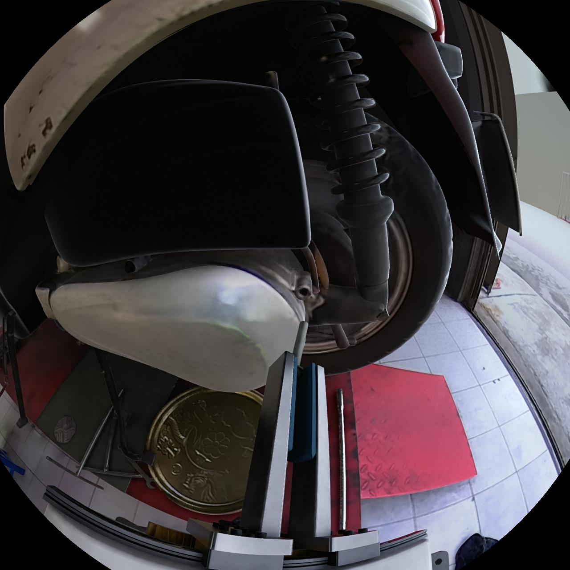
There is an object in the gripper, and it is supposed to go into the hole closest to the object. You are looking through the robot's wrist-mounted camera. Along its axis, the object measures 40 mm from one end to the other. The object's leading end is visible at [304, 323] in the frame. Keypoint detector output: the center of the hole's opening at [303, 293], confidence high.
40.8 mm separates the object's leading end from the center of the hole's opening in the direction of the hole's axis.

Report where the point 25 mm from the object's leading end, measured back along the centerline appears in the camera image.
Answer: [296, 355]
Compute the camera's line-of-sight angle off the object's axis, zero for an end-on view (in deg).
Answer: 55°
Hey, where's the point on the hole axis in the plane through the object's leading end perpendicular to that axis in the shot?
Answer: [300, 325]
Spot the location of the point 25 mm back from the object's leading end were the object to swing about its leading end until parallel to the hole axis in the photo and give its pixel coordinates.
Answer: [302, 350]
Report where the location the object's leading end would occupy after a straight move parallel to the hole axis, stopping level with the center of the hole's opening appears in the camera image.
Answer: [305, 290]
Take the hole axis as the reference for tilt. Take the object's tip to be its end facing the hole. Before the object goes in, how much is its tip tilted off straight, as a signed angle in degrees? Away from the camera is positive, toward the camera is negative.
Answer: -14°
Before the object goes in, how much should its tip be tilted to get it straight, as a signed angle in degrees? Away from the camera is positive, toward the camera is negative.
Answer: +14°
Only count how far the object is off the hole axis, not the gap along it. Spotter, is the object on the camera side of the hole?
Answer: Yes
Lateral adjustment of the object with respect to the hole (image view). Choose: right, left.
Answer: Left
